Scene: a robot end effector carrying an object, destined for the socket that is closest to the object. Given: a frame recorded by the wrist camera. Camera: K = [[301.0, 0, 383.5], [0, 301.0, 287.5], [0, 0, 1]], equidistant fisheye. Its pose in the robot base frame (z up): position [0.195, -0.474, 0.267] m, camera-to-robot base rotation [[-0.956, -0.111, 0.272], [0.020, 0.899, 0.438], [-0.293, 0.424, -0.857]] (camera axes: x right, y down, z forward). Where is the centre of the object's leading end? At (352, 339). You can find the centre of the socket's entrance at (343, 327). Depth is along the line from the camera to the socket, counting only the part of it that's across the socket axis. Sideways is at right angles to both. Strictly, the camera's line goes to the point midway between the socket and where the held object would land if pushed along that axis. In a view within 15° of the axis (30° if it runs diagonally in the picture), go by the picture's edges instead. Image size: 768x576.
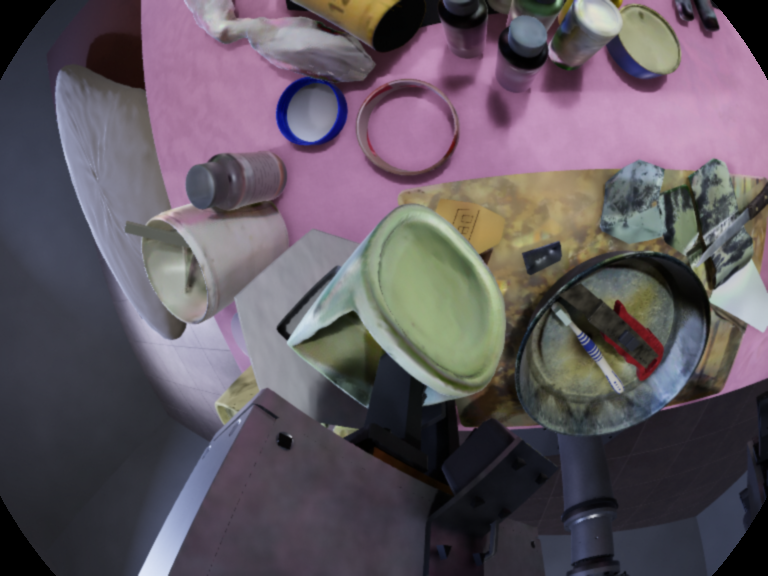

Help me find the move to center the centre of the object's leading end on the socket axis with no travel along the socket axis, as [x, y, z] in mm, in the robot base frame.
[1.8, -9.2, -9.4]
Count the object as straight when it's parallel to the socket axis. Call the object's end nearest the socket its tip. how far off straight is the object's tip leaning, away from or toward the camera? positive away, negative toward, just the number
-15.8°
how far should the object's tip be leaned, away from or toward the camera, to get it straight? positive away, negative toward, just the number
+15.8°
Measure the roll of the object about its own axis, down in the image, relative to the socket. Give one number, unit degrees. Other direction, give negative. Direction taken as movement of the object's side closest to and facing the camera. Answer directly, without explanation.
+5.4
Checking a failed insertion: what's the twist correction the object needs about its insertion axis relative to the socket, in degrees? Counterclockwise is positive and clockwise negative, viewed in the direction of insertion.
-5.4°
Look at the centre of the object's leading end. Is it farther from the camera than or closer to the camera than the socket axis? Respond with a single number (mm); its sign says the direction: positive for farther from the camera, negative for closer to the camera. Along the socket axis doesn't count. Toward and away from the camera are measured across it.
-8.1
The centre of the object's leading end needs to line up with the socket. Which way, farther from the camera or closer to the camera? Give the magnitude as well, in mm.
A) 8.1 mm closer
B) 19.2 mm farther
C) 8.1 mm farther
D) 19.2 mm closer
C
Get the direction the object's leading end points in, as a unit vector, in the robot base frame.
[0.71, 0.64, -0.29]
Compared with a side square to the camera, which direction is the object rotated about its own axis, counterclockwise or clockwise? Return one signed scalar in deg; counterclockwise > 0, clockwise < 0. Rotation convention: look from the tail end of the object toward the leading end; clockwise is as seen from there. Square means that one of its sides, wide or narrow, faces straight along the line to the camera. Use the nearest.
+27.3
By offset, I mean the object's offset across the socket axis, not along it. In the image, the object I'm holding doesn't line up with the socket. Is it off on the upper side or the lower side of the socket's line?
lower
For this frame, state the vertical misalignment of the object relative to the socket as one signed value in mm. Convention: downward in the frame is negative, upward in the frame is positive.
-10.5 mm
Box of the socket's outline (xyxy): [272, 262, 405, 397]
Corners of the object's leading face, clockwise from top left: (339, 271), (407, 334), (368, 410), (282, 342)
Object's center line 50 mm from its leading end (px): (399, 315)
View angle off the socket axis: 17.4°
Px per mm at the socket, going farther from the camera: 1.2
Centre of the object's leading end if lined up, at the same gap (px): (354, 319)
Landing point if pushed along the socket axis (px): (341, 344)
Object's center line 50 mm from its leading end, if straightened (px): (379, 325)
